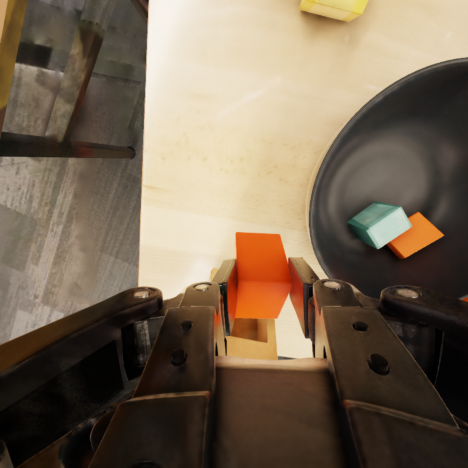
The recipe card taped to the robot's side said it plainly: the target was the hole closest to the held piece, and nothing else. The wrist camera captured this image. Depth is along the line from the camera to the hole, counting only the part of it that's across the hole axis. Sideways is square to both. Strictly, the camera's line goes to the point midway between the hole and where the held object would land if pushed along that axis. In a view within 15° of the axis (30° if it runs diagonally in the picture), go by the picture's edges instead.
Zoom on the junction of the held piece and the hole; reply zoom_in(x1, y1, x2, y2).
zoom_in(200, 230, 330, 360)
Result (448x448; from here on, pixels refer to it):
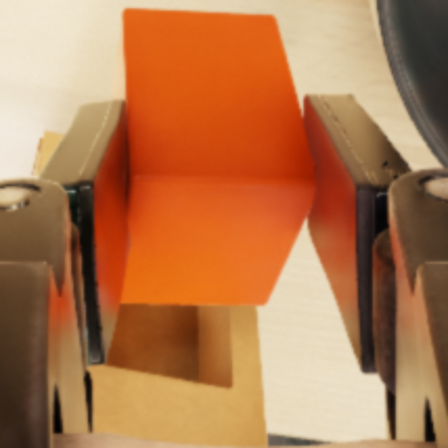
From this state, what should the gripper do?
Tilt the held piece's back end 7° right and 6° away from the camera, pivoting on its leading end. Roll it 6° clockwise, as seen from its back end. Move the held piece 3.5 mm right and 2.3 mm away from the camera. Then push it straight in.
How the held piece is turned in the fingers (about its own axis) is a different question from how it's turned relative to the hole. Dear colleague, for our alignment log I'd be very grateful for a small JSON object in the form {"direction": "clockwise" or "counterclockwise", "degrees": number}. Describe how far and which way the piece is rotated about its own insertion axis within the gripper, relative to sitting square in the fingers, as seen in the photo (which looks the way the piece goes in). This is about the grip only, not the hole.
{"direction": "counterclockwise", "degrees": 5}
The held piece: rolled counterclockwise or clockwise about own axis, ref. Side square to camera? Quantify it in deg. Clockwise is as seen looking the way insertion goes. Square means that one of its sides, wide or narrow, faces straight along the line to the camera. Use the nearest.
counterclockwise, 17°
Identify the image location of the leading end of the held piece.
[180, 214]
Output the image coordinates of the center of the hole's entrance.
[163, 285]
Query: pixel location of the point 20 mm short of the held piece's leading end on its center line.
[196, 148]
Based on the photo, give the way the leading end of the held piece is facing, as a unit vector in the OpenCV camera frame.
[-0.08, 0.74, 0.67]
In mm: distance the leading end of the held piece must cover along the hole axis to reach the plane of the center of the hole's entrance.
26.0 mm
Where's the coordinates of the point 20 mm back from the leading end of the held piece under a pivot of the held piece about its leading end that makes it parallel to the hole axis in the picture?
[213, 147]
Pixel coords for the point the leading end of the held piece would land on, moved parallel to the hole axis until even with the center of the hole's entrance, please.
[144, 285]
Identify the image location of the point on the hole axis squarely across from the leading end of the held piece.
[200, 215]
